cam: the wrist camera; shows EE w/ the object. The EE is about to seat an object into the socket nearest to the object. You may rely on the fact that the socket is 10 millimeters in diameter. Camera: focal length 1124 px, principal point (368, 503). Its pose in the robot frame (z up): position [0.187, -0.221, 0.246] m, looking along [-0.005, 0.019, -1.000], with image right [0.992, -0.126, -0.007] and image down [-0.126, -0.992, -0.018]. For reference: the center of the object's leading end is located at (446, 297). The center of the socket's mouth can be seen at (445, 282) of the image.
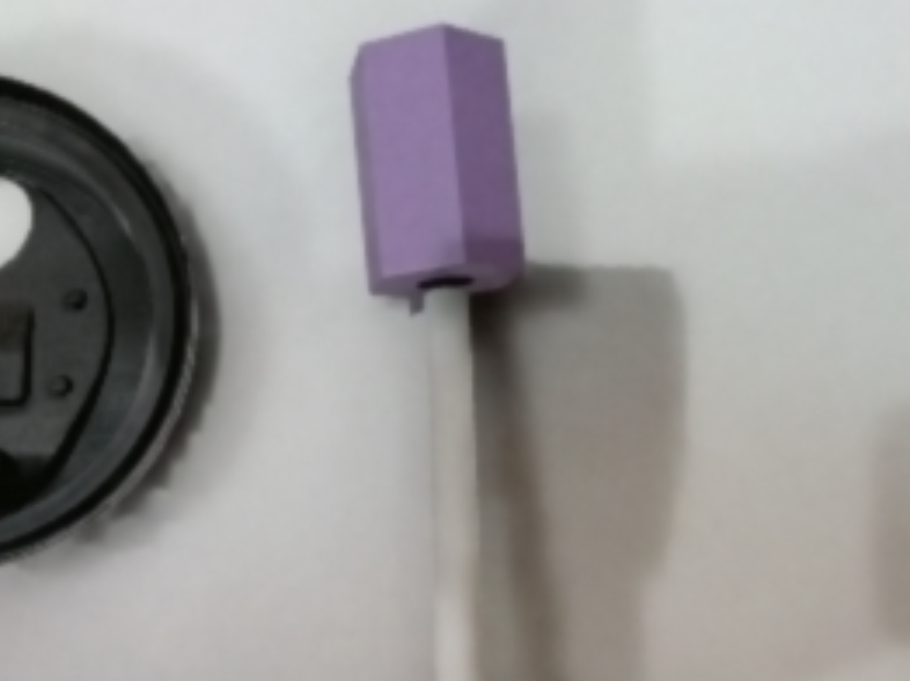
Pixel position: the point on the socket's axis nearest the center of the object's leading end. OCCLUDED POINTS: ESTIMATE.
(446, 288)

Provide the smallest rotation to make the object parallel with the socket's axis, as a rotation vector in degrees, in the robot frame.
[16, -1, 5]

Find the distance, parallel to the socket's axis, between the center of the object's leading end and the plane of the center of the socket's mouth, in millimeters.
1.0 mm

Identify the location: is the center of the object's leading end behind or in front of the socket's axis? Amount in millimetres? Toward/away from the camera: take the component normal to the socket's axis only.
Hard to tell from this view: probably between 2.0 mm behind and 14.0 mm behind. I'd look again from closer, or from another side.

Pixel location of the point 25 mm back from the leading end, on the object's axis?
(449, 431)

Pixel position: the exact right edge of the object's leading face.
(467, 295)

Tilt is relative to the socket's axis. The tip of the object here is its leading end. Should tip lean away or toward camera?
toward

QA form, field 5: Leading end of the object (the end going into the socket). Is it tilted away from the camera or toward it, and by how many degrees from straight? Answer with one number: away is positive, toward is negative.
16.2°

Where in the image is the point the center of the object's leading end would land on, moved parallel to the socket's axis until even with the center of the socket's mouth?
(445, 291)

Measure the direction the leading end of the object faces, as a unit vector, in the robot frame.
[0.12, 0.96, -0.27]

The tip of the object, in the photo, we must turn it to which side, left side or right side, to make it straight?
left

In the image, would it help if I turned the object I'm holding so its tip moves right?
No

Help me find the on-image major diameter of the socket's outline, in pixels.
59

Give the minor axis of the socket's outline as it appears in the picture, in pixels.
12

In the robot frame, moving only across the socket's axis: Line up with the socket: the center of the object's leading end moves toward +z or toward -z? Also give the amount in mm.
Unclear from this view: somewhere between 4.0 mm +z and 15.0 mm +z. A closer look or another angle would help.

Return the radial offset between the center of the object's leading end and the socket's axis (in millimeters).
7.2
